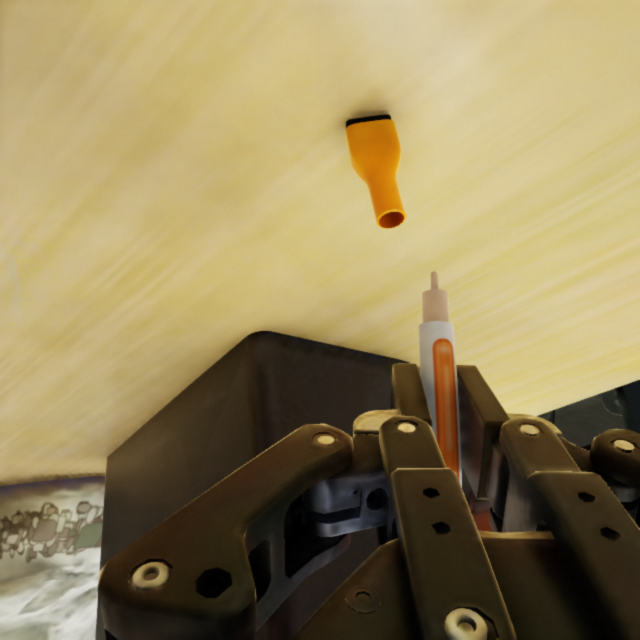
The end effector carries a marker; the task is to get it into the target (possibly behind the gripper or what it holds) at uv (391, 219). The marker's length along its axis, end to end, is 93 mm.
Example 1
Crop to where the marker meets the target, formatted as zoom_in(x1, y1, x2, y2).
zoom_in(210, 100, 520, 410)
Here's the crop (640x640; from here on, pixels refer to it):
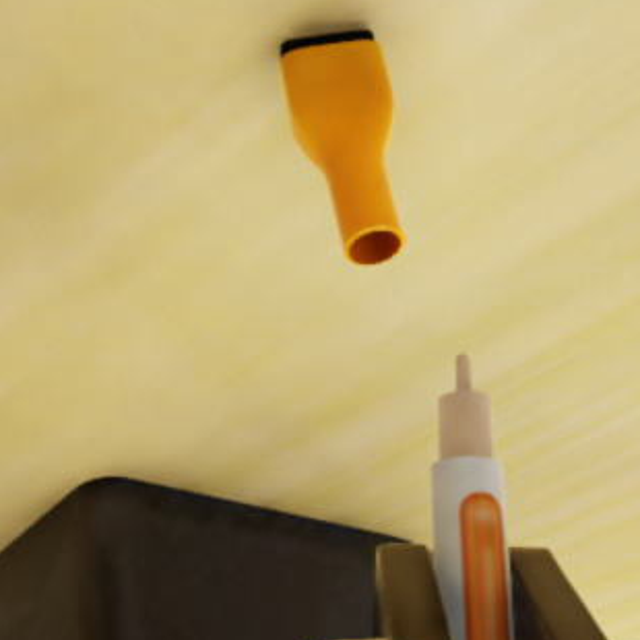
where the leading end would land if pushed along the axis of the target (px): (420, 203)
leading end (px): (462, 353)
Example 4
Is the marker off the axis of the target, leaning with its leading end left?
no
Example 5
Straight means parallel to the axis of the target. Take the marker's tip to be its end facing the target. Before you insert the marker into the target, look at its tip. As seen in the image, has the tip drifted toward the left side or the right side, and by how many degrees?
The right side, 12.0 degrees
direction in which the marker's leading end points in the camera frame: [0.03, -0.95, 0.32]
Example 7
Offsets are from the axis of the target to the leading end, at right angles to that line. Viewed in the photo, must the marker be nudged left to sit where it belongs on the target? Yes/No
Yes
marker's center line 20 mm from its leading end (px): (466, 482)
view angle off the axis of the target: 52.9 deg
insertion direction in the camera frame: [-0.13, -0.87, 0.48]
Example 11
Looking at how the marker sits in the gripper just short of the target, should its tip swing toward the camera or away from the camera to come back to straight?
Its tip should swing 7.3° away from the camera.
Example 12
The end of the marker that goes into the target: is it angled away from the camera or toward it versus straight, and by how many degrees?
Toward the camera, 7.3°
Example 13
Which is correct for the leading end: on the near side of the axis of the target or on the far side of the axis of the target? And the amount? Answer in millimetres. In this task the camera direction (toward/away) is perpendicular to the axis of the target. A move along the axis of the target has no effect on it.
8 mm to the near side
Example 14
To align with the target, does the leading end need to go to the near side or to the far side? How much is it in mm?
8 mm to the far side
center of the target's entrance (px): (374, 247)
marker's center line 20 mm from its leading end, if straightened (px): (495, 472)
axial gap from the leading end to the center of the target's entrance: 29 mm
